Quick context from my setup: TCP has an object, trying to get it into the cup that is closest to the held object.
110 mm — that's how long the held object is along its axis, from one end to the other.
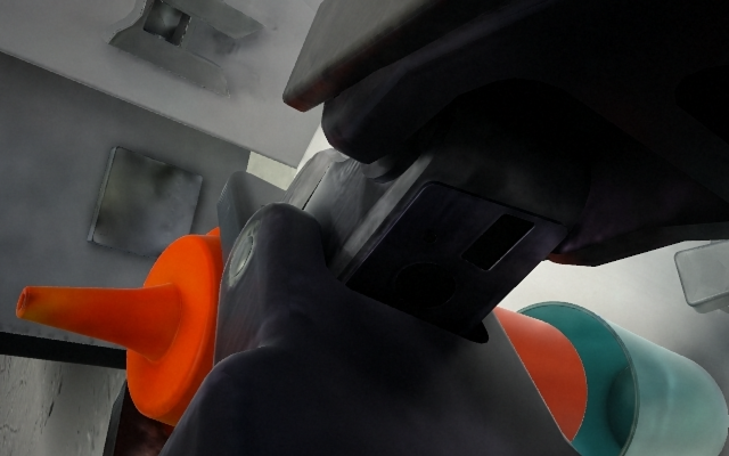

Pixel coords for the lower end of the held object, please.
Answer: (522, 389)
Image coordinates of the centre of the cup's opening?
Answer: (547, 392)
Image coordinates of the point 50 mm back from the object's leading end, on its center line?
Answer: (369, 360)
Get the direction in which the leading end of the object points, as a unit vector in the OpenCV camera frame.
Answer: [0.74, 0.27, 0.62]
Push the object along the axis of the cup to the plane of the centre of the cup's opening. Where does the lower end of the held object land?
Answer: (553, 395)
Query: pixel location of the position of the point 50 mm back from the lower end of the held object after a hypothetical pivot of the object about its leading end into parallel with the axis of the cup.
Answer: (369, 363)
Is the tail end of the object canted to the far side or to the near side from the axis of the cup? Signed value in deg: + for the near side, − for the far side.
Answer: -0.3
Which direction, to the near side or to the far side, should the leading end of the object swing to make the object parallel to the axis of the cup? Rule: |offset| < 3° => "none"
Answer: none
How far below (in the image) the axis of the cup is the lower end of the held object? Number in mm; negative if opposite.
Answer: 0.3
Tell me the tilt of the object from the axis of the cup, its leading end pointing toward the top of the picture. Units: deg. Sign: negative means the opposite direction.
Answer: -0.5
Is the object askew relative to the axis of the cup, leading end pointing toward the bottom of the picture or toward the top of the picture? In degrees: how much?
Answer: Down, 0.5°
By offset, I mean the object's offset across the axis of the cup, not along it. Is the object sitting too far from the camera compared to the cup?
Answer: No
